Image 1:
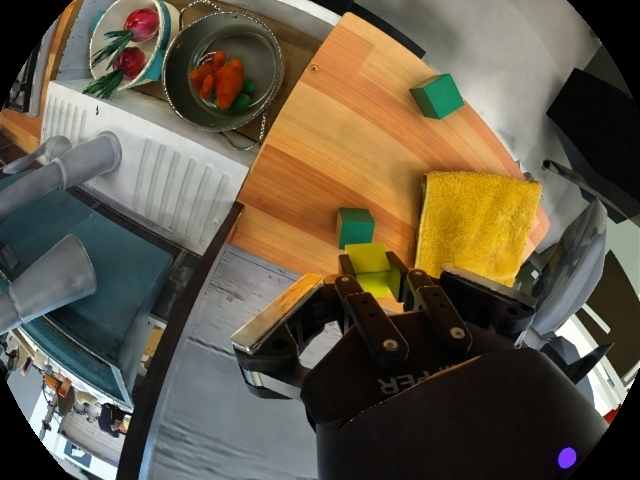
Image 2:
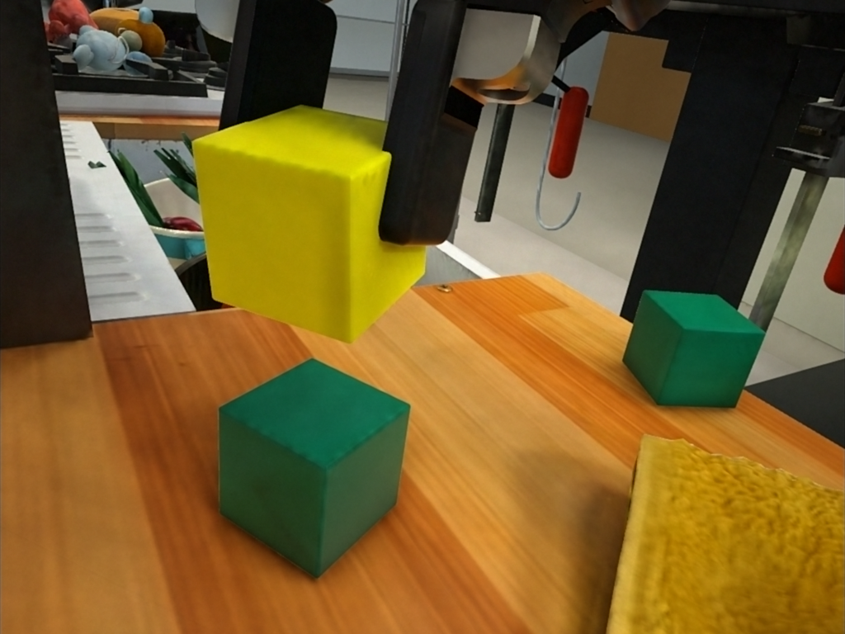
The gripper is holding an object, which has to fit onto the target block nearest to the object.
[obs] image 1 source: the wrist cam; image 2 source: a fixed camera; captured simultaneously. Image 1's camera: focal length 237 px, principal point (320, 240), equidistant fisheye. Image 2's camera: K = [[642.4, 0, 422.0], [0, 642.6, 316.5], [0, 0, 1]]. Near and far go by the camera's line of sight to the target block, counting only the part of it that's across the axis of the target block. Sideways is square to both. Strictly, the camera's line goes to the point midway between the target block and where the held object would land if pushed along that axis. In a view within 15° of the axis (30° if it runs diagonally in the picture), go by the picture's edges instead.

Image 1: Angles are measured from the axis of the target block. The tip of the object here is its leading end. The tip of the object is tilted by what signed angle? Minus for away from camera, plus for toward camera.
+6°

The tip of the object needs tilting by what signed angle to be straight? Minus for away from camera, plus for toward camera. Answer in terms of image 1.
-6°

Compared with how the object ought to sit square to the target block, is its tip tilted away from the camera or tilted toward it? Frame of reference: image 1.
Toward it

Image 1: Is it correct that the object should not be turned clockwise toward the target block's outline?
No

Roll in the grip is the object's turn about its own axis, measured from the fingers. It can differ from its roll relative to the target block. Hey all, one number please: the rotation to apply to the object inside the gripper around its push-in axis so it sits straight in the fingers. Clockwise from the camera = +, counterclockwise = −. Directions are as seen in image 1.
2°

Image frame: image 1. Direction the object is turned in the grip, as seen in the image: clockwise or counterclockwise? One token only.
counterclockwise

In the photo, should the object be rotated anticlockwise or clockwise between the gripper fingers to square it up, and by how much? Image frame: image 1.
It should be rotated 2° clockwise between the fingers.

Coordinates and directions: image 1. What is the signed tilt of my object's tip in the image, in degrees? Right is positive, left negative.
3°

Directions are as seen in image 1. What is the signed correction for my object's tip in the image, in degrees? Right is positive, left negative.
-3°

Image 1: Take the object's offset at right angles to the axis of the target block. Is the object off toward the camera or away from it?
away

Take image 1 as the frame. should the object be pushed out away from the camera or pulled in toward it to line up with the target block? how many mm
pulled in toward the camera, 1.9 mm
